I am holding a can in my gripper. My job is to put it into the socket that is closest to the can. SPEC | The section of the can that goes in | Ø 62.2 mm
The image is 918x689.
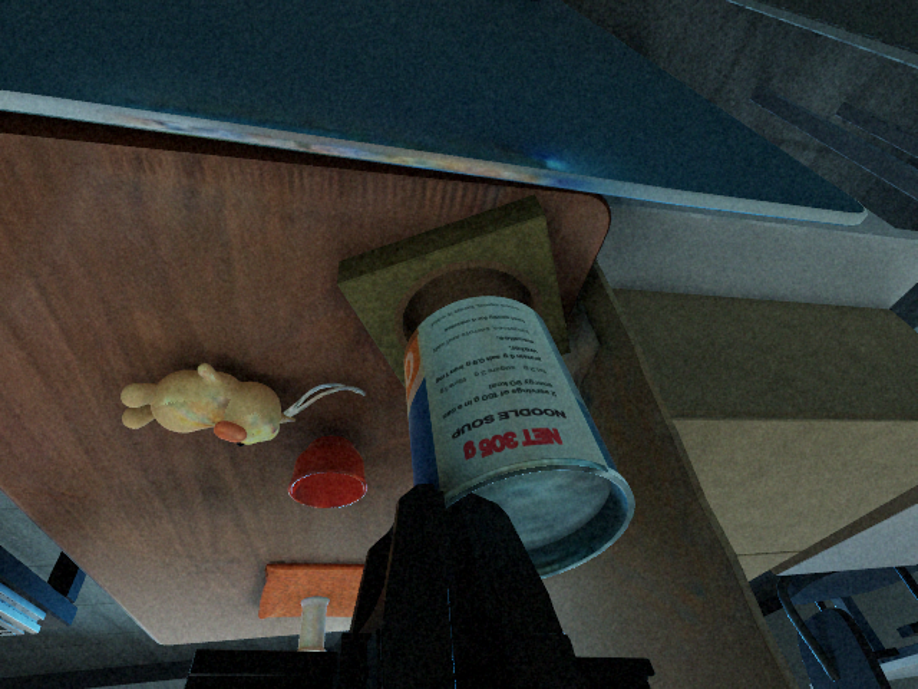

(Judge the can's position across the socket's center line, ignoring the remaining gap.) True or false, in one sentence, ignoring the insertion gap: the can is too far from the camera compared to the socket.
False, it is not too far from the camera.

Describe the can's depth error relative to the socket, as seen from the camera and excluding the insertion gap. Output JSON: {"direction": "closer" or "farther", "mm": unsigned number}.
{"direction": "closer", "mm": 5.7}

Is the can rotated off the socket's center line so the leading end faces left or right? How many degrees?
2.5° left

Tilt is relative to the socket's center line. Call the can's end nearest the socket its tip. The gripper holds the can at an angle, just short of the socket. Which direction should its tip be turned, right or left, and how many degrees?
Right, 2.5 degrees

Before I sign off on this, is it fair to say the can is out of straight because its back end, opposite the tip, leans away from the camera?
No

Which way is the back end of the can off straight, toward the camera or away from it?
Toward the camera, by 6.0°.

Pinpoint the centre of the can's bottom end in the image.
(478, 358)

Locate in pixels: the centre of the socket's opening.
(469, 322)

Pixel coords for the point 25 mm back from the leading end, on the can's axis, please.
(490, 401)

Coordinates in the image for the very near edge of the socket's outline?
(458, 269)

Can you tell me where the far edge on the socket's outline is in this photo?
(478, 365)

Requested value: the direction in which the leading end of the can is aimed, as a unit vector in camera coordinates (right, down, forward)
[-0.15, -0.62, 0.77]

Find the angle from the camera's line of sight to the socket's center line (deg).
43.4

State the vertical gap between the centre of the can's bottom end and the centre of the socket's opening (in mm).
28.6

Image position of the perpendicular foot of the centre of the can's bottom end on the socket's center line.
(478, 367)

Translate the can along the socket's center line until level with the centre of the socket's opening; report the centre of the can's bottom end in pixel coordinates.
(468, 313)
